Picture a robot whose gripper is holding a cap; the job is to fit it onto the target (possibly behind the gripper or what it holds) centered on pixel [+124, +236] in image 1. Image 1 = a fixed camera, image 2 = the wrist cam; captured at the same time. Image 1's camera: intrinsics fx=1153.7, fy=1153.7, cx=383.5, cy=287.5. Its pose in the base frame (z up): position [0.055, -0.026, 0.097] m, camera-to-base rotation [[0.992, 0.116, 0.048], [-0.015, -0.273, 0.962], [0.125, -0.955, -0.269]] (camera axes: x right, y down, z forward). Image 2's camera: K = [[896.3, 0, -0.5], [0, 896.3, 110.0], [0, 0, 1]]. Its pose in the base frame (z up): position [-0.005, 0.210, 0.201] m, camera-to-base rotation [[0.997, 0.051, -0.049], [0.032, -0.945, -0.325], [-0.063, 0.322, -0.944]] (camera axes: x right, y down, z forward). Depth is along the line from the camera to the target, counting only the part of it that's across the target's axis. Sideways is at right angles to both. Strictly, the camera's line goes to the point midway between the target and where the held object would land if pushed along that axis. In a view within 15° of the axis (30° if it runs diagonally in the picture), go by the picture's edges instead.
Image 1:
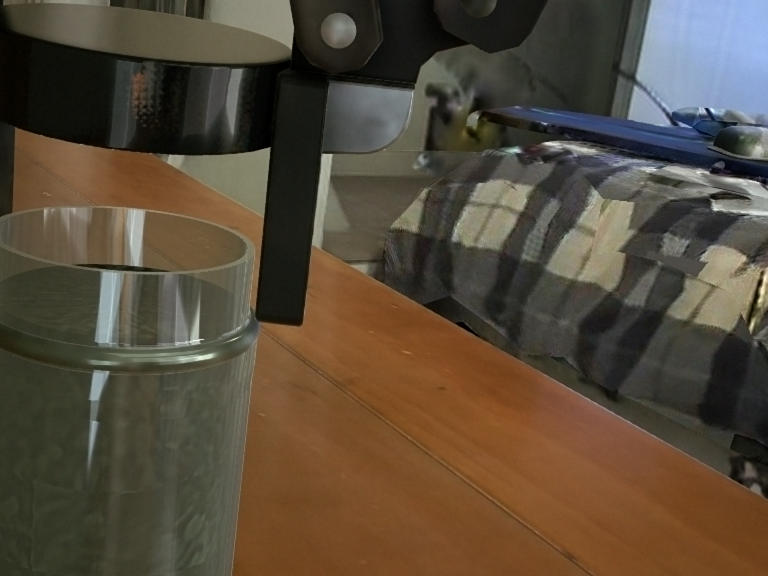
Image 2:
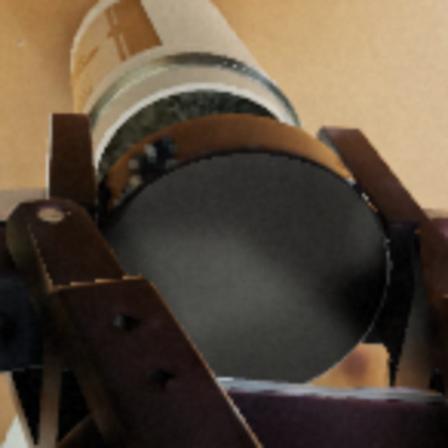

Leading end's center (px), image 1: (136, 114)
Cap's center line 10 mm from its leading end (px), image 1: (142, 47)
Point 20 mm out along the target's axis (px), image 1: (133, 106)
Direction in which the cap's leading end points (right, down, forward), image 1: [-0.15, 0.93, 0.34]
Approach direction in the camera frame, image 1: [-0.12, 0.95, 0.27]
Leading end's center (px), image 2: (220, 241)
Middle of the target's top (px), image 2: (199, 190)
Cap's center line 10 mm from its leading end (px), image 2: (233, 276)
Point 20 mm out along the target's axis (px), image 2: (218, 241)
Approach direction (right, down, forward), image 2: [0.06, -0.32, 0.94]
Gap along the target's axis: 18.9 mm
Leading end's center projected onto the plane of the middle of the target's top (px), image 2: (202, 192)
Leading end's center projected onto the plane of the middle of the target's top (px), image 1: (128, 238)

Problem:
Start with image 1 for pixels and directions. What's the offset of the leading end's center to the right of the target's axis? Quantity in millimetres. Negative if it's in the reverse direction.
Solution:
0.5

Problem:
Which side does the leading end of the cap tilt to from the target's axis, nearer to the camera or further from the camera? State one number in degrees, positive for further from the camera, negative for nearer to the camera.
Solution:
4.3

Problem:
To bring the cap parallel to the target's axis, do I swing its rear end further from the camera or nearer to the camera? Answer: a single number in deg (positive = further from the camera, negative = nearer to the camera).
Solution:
4.3

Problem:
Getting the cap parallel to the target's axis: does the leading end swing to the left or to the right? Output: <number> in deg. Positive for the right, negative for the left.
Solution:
0.9

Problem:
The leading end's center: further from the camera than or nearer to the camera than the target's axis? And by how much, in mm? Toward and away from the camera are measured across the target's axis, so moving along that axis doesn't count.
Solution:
Nearer, 0.6 mm
